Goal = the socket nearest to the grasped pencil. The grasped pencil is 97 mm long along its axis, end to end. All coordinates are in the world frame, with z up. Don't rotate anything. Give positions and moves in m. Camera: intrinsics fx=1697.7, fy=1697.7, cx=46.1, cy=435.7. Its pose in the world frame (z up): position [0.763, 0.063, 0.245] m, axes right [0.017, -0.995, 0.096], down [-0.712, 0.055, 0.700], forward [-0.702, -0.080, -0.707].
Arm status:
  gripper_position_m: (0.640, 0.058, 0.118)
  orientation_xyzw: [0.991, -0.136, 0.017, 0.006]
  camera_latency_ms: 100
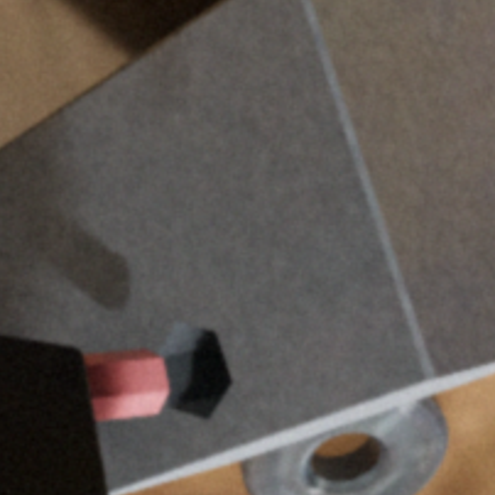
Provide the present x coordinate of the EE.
0.640 m
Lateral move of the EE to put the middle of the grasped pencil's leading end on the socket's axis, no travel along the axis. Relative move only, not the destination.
(-0.003, 0.003, -0.002)
